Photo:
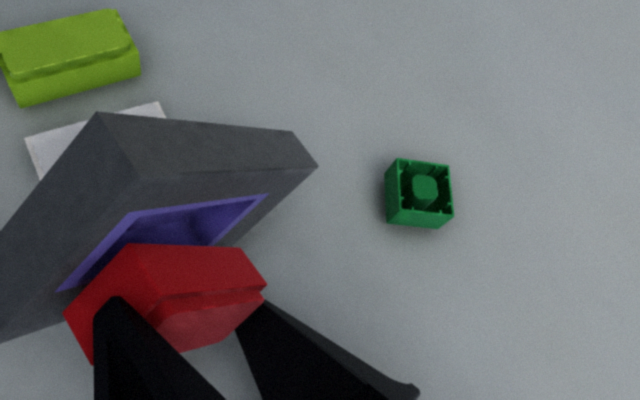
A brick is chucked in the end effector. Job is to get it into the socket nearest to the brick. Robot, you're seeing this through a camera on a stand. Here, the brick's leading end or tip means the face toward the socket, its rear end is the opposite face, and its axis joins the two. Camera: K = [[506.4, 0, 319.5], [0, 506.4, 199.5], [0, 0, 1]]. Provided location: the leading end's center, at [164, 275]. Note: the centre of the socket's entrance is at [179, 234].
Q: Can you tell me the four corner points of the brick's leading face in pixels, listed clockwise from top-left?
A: [127, 242], [240, 247], [189, 298], [60, 313]

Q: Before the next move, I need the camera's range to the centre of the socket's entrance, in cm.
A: 18.4 cm

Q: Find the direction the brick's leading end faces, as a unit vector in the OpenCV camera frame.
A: [-0.61, -0.72, 0.32]

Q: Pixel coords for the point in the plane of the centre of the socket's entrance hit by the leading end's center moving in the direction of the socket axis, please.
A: [152, 257]

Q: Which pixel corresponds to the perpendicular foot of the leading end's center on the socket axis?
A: [191, 253]

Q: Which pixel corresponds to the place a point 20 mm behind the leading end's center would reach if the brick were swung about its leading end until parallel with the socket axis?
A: [195, 322]

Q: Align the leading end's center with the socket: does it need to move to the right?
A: yes

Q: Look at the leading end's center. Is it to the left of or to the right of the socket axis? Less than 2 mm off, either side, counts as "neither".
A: left

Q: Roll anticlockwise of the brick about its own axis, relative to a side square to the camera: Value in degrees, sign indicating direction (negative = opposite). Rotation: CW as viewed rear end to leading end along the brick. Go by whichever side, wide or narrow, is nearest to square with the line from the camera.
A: 31.8

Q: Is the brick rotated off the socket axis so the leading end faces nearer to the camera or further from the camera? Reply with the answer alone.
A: further

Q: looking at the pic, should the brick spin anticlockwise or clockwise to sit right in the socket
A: anticlockwise

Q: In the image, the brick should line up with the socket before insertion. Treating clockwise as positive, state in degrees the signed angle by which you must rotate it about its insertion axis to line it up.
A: -8.5°

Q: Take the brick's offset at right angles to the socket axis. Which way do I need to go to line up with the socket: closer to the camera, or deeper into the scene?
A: Closer to the camera.

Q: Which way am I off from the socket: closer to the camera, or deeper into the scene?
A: Deeper into the scene.

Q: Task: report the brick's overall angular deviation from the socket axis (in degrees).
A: 8.6 degrees
